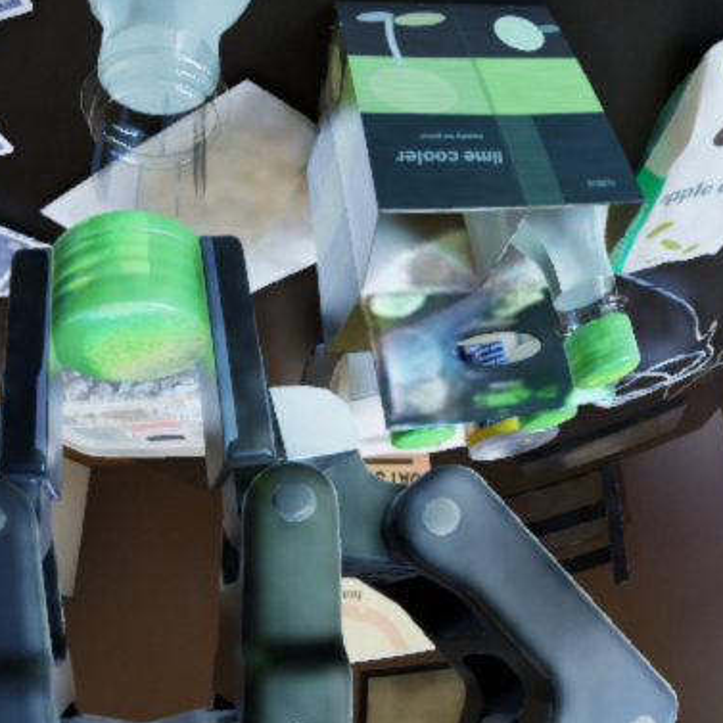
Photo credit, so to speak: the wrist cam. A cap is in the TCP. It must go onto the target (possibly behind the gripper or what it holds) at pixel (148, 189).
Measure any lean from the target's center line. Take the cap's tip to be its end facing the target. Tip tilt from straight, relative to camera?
7° away from the camera.
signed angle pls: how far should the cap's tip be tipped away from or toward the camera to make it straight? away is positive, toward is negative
-7°
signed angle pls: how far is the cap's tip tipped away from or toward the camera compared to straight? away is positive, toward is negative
+7°
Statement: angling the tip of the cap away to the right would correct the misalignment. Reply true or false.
true
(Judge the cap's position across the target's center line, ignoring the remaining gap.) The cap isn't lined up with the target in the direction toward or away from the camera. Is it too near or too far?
Too far
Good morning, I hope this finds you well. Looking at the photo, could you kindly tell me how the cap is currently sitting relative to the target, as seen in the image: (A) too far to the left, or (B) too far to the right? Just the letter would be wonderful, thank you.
A
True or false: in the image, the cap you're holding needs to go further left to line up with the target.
False
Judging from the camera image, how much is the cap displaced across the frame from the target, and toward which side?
2.2 mm toward the left
